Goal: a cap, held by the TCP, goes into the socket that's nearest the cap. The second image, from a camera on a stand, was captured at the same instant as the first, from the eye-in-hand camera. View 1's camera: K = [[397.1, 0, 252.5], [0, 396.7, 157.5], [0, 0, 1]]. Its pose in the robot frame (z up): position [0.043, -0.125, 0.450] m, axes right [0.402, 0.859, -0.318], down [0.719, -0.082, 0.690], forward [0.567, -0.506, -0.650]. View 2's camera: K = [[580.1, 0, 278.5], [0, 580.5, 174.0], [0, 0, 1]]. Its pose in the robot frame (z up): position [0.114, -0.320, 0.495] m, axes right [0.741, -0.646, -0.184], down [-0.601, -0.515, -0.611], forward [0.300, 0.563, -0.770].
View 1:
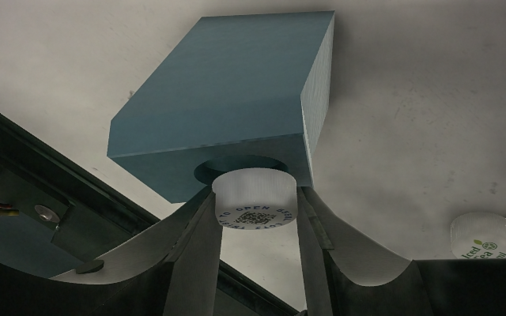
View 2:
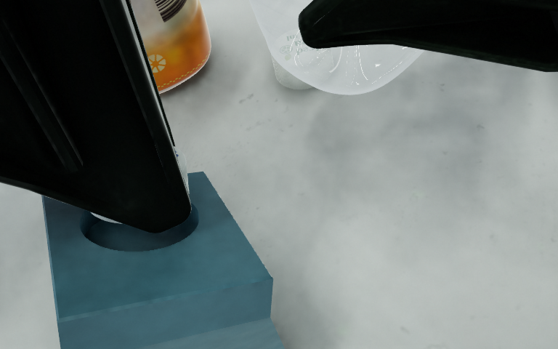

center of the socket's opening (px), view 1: [241, 174]
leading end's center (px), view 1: [254, 185]
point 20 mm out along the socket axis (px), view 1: [243, 227]
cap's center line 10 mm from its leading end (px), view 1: [255, 211]
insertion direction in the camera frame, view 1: [-0.04, -0.92, 0.40]
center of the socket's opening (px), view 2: [140, 218]
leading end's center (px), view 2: [138, 197]
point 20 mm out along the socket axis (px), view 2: [137, 157]
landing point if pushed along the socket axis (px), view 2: [139, 210]
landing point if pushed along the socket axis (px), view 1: [253, 173]
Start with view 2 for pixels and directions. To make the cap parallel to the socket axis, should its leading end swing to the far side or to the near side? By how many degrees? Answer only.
0 deg
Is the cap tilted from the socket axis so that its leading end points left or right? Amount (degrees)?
right, 3 deg
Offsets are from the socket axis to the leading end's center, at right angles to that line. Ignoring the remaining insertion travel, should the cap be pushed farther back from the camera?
No.
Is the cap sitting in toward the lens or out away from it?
out
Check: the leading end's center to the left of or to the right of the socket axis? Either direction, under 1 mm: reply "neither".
neither
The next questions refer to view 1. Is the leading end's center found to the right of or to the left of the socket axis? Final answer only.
right
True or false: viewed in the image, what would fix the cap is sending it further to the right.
False
